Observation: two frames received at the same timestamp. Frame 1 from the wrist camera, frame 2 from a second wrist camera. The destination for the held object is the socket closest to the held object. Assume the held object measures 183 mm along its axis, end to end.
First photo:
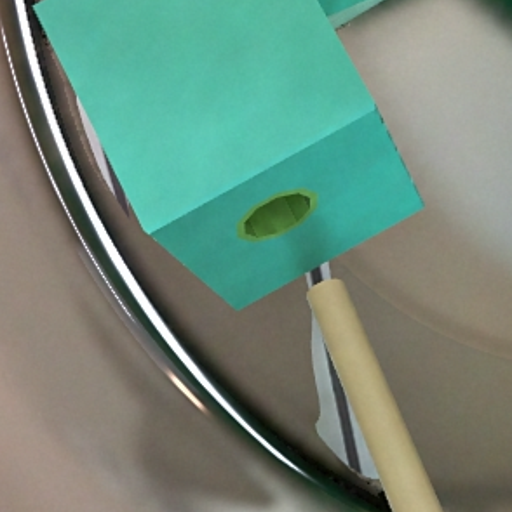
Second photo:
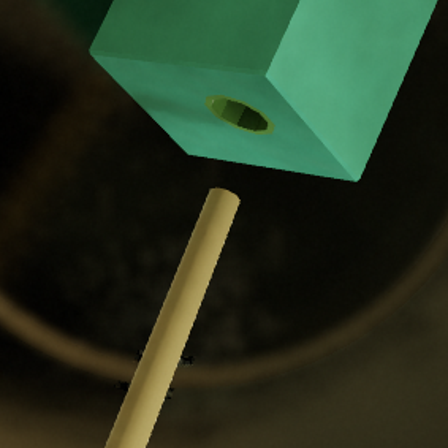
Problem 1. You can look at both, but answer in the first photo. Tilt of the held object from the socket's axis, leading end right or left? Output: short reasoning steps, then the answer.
Leading end at [325, 290]
20 mm back along its center line: [391, 449]
If it were straight, that would be at [408, 448]
The difference has a component of 15.7 px left
At about 9.64 px/mm, that's 15.7 / 9.64 = 1.6 mm
Its tail end leans asin(1.6 / 20) = 5° that way, so its leading end points right
Answer: right
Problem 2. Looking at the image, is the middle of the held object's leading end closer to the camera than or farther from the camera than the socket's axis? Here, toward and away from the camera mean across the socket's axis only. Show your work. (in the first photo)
The first photo: leading end at [325, 290], socket at [277, 215]
The second photo: leading end at [224, 196], socket at [239, 115]
Let g be the gap along the axis, d the offset away from the first photo's camera, and s the offset to the right in the first photo
s ≈ 0.8 mm
In the first photo it looks 9.4 mm out along the axis: 0.9 g + 0.43 d = 9.4
In the second photo it looks 2.7 mm across the axis (right is positive): -0.82 d + 0.58 s = 2.7
Solving: g = 11.7 mm, d = -2.7 mm
Answer: closer
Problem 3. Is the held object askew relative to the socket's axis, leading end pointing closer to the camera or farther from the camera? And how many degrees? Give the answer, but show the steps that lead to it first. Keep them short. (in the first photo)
If it were straight, the held object would be seen about 69° from end-on
It's seen about 62° from end-on
Its tail end leans 69 - 62 = 7° closer to the camera, so its leading end points farther from the camera
Answer: farther, 7 degrees
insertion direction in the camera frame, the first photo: [-0.47, -0.85, 0.24]
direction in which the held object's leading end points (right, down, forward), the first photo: [-0.39, -0.85, 0.35]
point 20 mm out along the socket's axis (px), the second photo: [179, 244]
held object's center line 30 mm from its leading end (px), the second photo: [145, 397]
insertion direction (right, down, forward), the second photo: [0.40, -0.88, 0.26]
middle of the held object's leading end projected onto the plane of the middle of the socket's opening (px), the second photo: [259, 121]
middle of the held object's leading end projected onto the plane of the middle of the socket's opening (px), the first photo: [279, 202]
